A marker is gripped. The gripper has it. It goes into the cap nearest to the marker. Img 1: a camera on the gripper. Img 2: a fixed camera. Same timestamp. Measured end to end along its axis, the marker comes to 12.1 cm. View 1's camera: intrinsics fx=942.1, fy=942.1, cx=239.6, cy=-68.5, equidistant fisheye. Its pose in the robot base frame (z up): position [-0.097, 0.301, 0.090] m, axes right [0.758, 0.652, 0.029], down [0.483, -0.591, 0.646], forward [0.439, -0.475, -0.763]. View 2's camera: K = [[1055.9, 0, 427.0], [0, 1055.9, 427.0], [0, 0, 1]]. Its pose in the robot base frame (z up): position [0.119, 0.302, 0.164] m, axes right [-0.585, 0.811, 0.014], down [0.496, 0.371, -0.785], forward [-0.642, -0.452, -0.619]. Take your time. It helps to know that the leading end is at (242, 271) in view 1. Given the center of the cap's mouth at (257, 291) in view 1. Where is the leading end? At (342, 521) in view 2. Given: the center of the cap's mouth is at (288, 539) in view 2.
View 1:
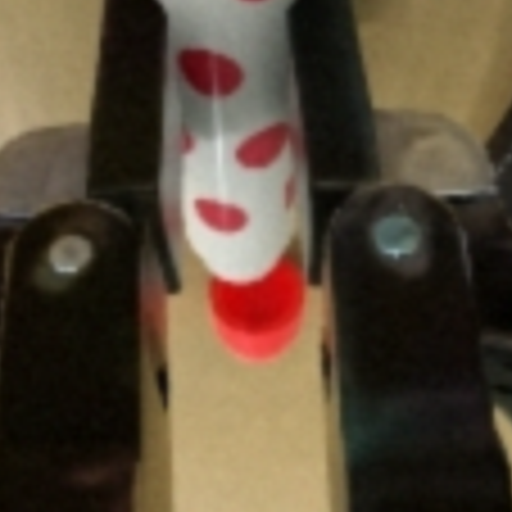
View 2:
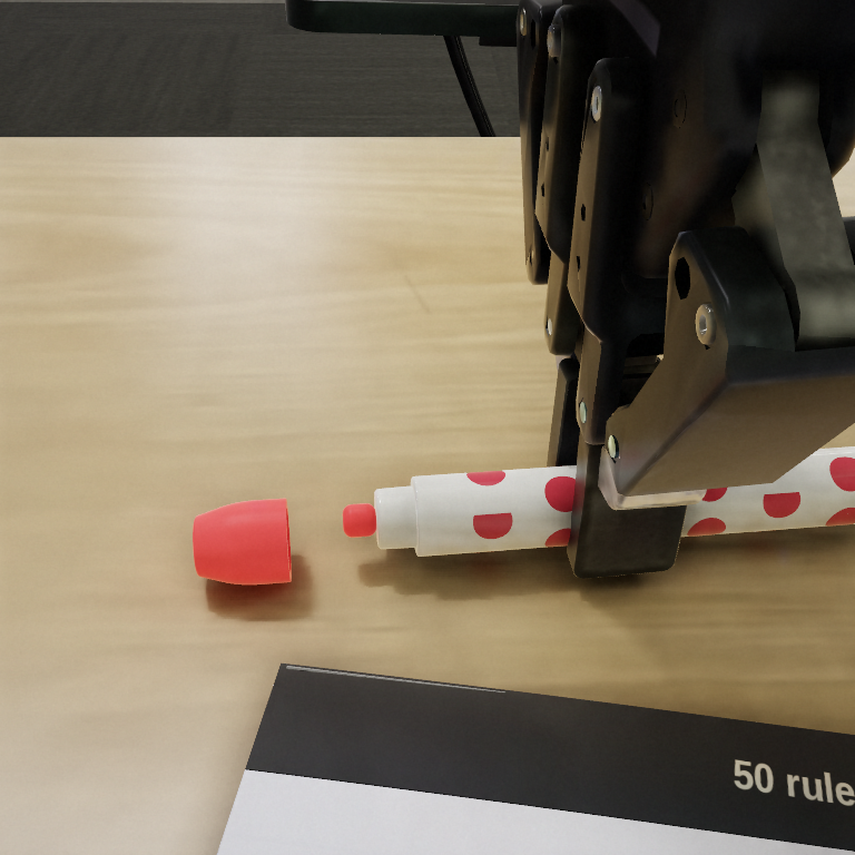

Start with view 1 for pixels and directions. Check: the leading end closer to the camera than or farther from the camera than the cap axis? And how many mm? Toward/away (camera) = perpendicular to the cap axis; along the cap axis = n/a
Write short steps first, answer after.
View 1: leading end at (242, 271), cap at (257, 291)
View 2: leading end at (342, 521), cap at (288, 539)
Let g be the gap along the axis, d the offset away from view 1's camera, and s the offset to the right in view 1
s ≈ -2.4 mm
In view 1 it looks 3.7 mm out along the axis: 0.47 g + 0.88 d + 0.01 s = 3.7
In view 2 it looks 11.4 mm out along the axis: 1.0 g + 0.03 d - 0.03 s = 11.4
Solving: g = 11.4 mm, d = -1.8 mm
Answer: Closer, 1.8 mm
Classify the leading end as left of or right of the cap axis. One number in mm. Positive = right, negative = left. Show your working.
Leading end at (242, 271), cap at (257, 291)
Gap along the axis ≈ 11.4 mm
Pushed straight in, it lands at (244, 301)
Its miss has a component of 13.5 px left
Scale that way ≈ 5.59 px/mm
Offset = 13.5 / 5.59 = 2.4 mm
Answer: -2.4
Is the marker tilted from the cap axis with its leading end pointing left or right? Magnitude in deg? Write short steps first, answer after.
Leading end at (242, 271)
50 mm back along its center line: (232, 82)
If it were straight, that would be at (231, 80)
The difference has a component of 1.2 px right
At about 7.82 px/mm, that's 1.2 / 7.82 = 0.2 mm
Its rear end leans asin(0.2 / 50) = 0° that way
Answer: 0°
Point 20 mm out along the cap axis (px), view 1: (255, 235)
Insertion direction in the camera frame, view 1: [0.03, 0.76, 0.65]
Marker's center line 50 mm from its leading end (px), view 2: (576, 504)
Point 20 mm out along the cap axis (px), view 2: (384, 533)
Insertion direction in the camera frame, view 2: [-0.99, 0.06, -0.10]
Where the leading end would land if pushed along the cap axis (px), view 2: (287, 525)
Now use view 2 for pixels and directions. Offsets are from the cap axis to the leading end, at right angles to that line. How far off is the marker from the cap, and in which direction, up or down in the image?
3.0 mm up
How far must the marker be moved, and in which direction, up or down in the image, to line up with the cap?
3.0 mm down
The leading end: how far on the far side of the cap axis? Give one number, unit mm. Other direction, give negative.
+0.5
